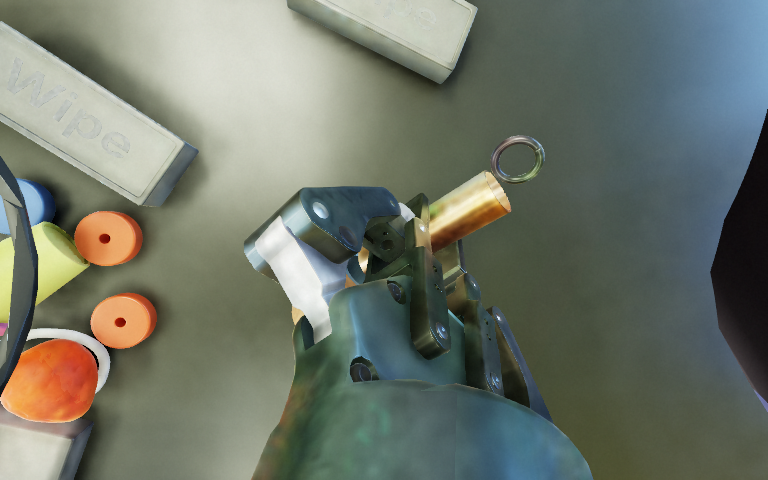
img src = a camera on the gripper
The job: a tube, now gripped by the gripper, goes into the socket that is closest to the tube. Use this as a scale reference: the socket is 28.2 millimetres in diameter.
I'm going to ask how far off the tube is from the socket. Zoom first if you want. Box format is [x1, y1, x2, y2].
[310, 130, 520, 340]
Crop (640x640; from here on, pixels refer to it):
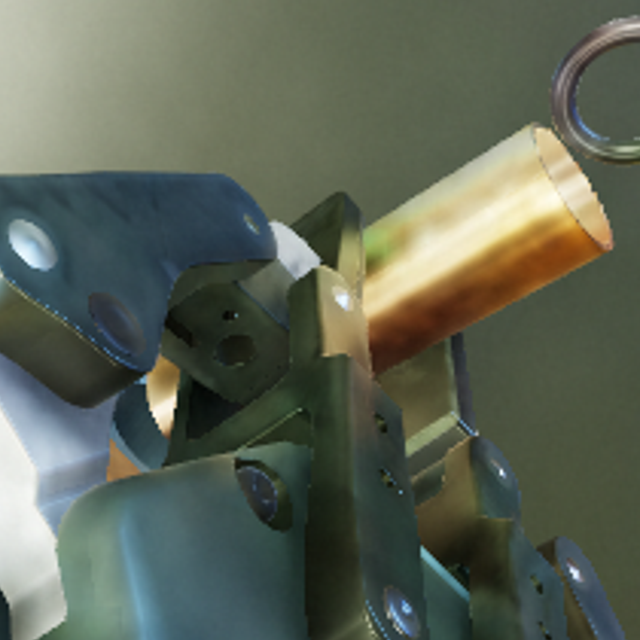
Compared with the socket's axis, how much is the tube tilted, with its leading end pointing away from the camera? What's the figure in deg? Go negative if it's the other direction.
5.6
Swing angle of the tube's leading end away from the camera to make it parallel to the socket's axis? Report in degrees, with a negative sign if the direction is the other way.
-5.6
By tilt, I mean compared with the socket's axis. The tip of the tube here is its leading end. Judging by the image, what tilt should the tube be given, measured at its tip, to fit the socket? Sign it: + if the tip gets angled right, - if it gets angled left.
18.7°
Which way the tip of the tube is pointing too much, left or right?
It points too much to the left.
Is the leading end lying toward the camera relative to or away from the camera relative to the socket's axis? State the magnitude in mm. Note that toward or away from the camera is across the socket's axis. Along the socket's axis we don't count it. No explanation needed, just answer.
4.1 mm away
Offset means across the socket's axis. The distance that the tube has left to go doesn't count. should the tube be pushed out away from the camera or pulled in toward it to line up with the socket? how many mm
pulled in toward the camera, 4.1 mm
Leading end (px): (190, 409)
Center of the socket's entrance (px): (177, 436)
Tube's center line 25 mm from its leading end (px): (287, 352)
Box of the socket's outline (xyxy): [112, 383, 239, 493]
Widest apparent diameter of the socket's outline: 147 px
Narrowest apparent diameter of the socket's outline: 80 px
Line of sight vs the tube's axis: 55.2 deg
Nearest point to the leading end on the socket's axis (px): (187, 422)
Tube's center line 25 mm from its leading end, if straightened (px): (259, 316)
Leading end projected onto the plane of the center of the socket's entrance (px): (179, 423)
